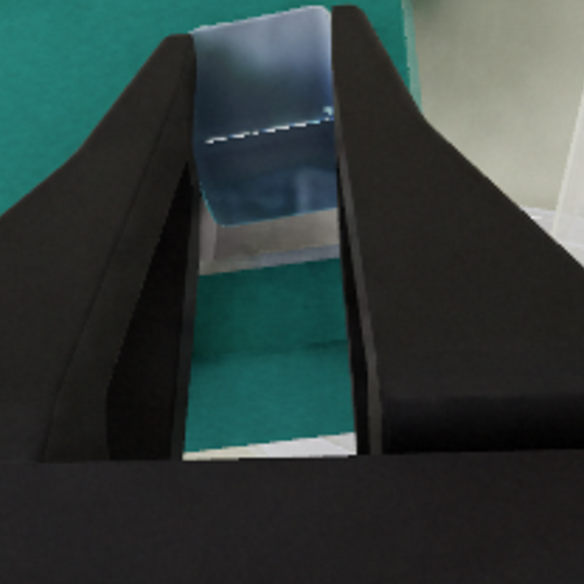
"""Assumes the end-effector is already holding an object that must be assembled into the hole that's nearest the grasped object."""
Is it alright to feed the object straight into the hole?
No. Tilt the object's tail end 5° to the far side, pivoting on its leading end. Twist it 3° clockwise, as seen from its tail end. Shift the object 2.1 mm left and 2.1 mm to the far side. Then push it straight in.
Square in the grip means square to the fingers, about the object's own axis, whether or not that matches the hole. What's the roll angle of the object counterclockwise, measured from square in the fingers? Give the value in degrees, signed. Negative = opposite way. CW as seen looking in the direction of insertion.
5
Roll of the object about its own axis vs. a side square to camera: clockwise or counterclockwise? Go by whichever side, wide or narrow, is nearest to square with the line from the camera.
Clockwise
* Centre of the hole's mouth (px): (276, 182)
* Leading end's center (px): (287, 158)
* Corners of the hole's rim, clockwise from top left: (195, 129), (357, 107), (365, 240), (190, 263)
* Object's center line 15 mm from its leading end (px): (263, 85)
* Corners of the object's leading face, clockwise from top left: (208, 112), (354, 86), (371, 208), (216, 235)
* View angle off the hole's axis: 39°
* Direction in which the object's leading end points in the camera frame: [0.16, 0.65, 0.74]
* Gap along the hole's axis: 6.2 mm
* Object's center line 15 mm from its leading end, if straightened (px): (262, 76)
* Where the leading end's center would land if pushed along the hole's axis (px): (296, 190)
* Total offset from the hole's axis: 2.9 mm
